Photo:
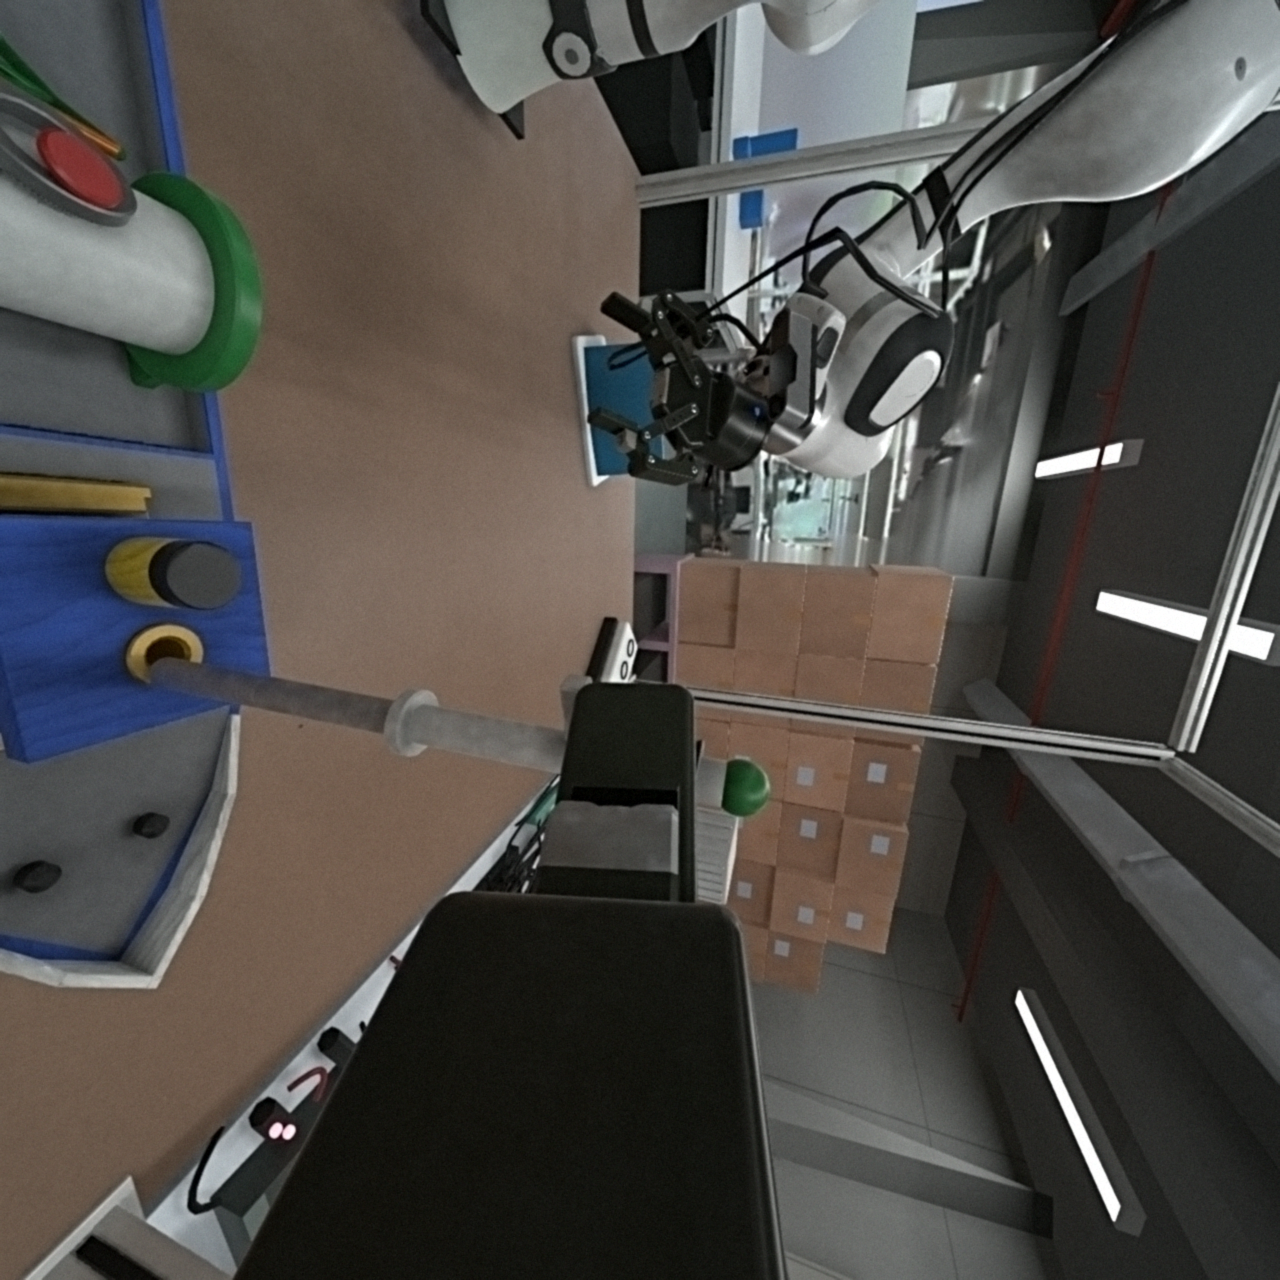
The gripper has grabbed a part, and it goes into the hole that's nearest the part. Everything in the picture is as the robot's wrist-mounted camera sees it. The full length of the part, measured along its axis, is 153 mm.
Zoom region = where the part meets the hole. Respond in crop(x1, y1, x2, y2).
crop(90, 570, 260, 740)
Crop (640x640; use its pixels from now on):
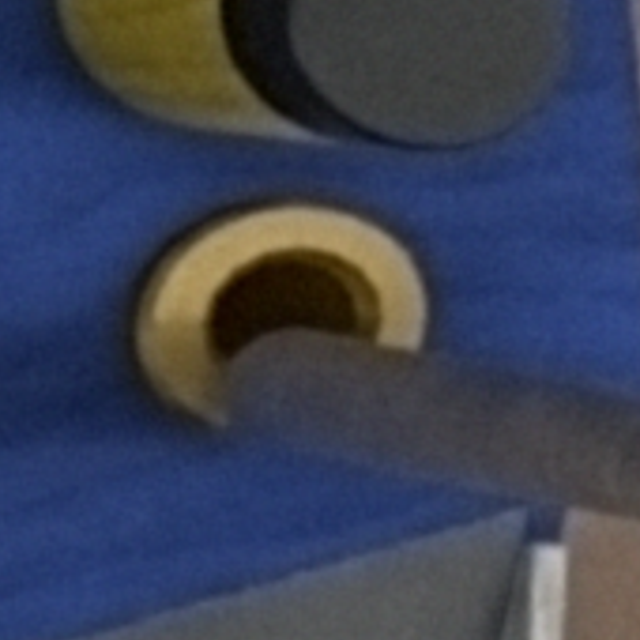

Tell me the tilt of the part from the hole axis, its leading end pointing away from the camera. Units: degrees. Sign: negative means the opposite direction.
-5

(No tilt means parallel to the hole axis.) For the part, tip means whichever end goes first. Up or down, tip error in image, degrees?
Up 2°

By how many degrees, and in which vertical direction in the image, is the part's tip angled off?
2° up

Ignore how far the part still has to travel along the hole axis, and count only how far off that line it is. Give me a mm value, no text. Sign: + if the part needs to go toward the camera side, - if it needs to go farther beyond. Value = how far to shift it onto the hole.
-1.8

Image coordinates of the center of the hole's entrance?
[295, 322]

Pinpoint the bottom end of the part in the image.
[267, 382]

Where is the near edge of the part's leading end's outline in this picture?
[207, 373]

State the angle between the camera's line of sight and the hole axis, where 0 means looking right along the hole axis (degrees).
31 degrees

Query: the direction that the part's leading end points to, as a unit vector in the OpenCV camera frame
[-0.97, -0.14, 0.21]

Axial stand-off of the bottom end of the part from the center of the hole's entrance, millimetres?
2.3 mm

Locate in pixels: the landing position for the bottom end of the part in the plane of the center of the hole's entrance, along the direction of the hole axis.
[245, 378]

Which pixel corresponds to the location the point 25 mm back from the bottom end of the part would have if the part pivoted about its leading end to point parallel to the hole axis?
[533, 426]
